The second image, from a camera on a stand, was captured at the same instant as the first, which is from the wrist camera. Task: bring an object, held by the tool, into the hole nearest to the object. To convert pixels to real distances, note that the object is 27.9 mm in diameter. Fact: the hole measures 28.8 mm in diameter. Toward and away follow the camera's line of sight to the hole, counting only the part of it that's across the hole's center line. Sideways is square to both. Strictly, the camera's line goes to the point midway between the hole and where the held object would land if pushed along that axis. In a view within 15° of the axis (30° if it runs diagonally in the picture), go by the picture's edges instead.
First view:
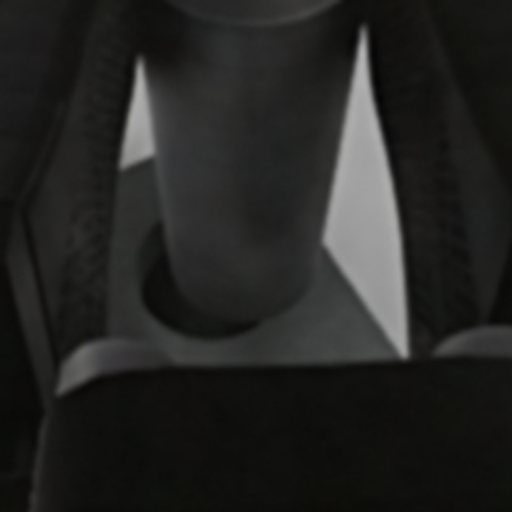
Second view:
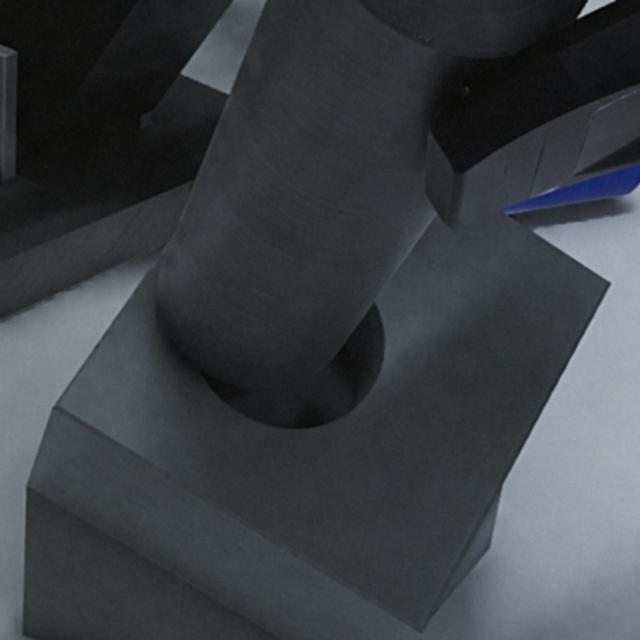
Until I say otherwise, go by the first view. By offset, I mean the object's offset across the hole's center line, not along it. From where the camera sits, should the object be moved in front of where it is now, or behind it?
in front

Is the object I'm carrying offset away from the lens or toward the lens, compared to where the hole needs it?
It's offset away from the lens.

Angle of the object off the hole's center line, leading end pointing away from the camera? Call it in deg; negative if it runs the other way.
-1

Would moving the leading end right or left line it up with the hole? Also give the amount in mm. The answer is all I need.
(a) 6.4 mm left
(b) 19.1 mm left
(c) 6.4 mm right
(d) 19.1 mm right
a

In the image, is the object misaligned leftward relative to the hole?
No
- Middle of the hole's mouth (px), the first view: (210, 269)
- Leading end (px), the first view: (244, 257)
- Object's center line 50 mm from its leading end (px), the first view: (247, 133)
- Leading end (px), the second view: (254, 300)
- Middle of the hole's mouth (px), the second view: (288, 333)
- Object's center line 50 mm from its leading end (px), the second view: (337, 149)
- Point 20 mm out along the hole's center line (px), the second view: (321, 282)
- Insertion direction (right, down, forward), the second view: [-0.34, 0.32, 0.89]
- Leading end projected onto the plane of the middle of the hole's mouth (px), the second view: (253, 302)
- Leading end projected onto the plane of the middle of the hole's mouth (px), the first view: (244, 258)

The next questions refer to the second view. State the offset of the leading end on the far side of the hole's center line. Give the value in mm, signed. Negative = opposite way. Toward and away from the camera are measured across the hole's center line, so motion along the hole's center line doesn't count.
1.4

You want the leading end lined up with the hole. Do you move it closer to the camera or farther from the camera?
Closer
